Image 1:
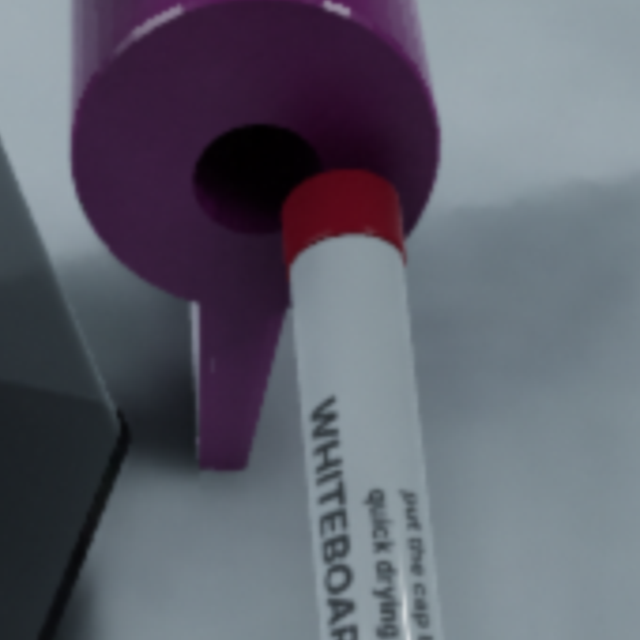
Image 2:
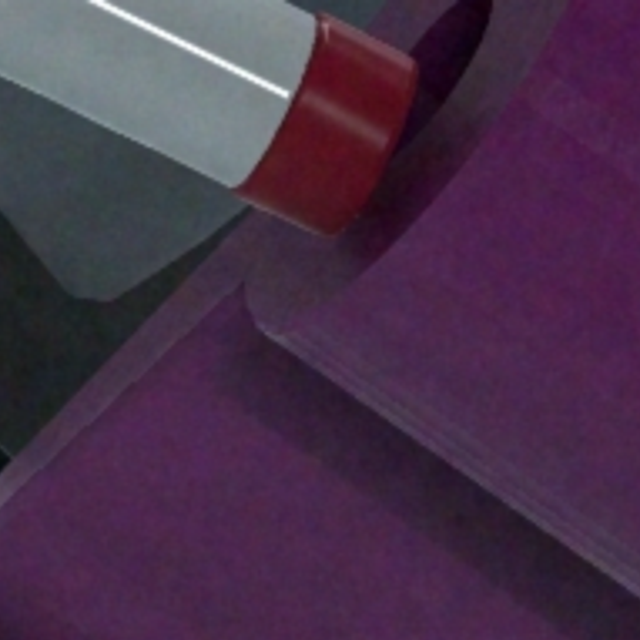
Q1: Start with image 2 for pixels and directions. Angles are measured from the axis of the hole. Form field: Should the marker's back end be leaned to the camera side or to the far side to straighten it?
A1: The back end should be leaned 5° to the camera side.
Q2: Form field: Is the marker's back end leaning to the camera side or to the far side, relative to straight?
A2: The back end leans 5° to the far side.
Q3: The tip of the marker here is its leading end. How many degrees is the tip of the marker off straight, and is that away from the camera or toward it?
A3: 5°, toward the camera
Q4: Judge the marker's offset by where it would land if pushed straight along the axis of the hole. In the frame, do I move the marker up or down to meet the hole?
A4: up
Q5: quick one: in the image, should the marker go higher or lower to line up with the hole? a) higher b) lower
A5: a
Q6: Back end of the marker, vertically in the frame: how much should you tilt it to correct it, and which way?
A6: 10°, up
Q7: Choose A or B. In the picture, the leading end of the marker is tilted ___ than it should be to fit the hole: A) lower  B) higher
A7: B
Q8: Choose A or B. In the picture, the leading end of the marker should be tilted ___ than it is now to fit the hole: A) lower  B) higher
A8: A
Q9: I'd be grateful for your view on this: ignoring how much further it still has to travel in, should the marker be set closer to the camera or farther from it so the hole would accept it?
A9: farther
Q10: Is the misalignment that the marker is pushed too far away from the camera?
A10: No
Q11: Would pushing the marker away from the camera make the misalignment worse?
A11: No
